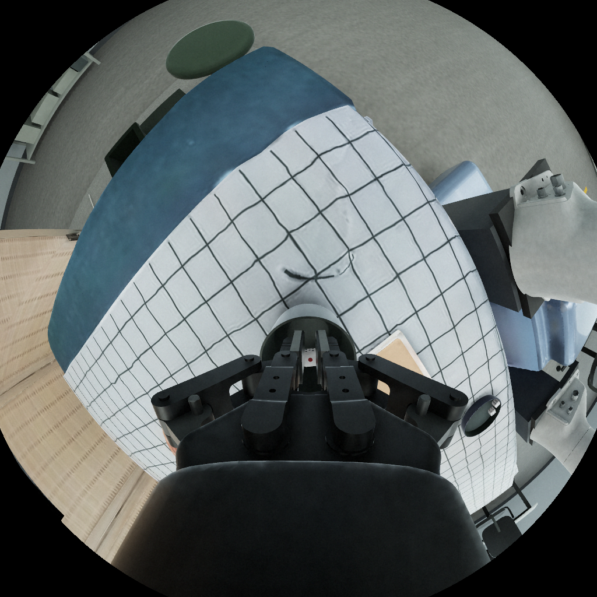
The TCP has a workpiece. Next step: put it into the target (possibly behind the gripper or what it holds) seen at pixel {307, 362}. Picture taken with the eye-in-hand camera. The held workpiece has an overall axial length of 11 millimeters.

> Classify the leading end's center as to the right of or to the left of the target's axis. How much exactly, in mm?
2.0 mm right

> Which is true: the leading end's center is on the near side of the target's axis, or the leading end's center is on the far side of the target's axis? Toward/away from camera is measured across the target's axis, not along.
Near side

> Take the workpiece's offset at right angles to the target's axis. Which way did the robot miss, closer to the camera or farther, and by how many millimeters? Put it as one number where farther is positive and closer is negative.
-7.2 mm

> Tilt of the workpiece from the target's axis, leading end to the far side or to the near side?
Far side

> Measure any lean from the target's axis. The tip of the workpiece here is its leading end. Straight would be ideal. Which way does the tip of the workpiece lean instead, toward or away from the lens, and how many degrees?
Away from the lens, 9°

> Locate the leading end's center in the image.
[310, 355]

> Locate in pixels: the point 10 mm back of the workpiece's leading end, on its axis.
[310, 359]

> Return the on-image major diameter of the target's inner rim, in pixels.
92

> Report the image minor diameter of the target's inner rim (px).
80

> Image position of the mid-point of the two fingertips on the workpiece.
[310, 347]

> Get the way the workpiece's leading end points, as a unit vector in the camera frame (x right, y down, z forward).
[0.06, -0.05, 1.00]

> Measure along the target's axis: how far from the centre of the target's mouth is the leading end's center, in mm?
0.7 mm

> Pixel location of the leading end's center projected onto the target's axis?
[307, 363]

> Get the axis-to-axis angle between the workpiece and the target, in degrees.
9
